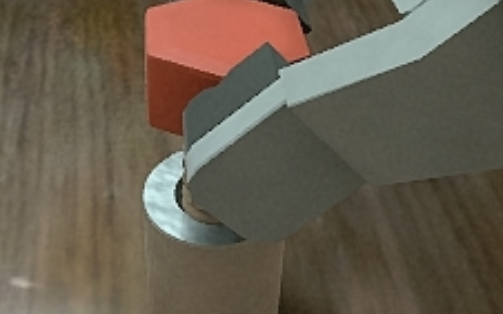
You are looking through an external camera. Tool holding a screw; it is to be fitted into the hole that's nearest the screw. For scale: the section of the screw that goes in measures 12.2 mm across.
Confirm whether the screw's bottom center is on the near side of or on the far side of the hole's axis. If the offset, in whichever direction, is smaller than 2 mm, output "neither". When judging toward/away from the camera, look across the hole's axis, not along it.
near side
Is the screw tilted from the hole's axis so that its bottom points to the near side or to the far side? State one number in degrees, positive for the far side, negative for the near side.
-4
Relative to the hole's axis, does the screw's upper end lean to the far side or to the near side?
far side
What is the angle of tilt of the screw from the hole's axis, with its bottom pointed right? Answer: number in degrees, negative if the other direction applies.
-1
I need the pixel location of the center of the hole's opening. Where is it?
(216, 191)
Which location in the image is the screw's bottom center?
(218, 205)
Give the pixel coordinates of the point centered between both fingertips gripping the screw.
(198, 107)
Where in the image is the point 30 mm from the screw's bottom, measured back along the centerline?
(225, 54)
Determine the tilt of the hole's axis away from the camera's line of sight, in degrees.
45°
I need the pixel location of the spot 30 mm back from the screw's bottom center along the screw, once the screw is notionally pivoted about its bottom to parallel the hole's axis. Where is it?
(221, 62)
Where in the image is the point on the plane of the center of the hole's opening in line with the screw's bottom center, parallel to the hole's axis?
(218, 217)
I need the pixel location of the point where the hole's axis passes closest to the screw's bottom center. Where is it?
(217, 179)
